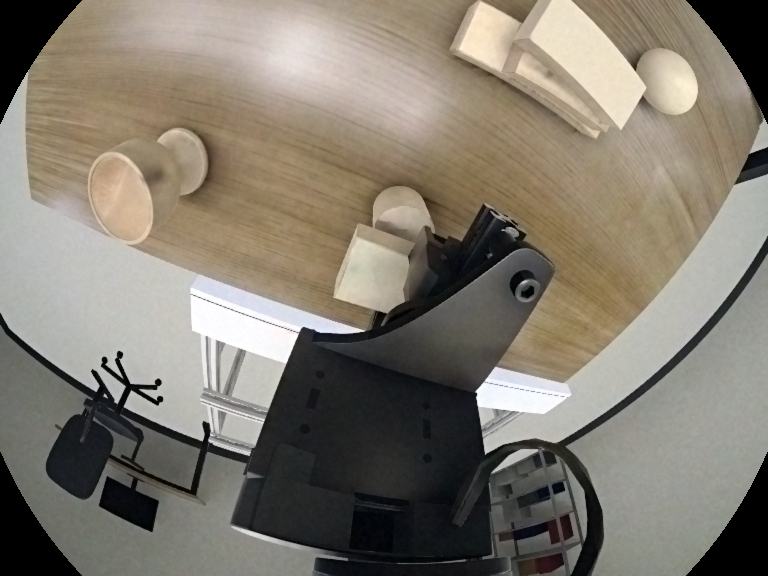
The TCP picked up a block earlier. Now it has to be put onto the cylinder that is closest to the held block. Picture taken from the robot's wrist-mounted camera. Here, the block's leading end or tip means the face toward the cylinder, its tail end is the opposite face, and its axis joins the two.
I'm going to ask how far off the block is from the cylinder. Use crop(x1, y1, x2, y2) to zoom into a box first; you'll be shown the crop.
crop(310, 140, 560, 390)
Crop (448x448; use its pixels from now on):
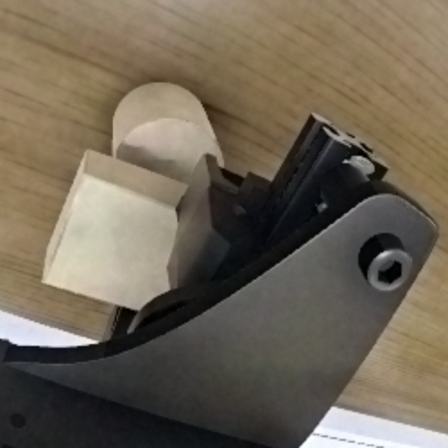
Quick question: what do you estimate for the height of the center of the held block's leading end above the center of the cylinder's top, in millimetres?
14.2
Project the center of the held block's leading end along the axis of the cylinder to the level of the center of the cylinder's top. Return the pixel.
(174, 209)
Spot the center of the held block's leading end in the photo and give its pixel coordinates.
(179, 239)
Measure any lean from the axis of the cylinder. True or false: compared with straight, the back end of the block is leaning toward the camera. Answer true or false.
true
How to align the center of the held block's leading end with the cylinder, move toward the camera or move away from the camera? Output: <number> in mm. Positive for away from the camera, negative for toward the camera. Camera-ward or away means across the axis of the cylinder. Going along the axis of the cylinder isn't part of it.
-12.5
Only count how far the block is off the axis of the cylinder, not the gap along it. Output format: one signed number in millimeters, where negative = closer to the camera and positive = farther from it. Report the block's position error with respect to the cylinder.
12.5
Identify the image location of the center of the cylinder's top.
(169, 169)
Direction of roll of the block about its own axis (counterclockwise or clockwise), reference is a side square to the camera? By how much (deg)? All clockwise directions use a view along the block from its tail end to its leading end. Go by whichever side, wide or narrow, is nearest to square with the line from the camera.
33.6° clockwise
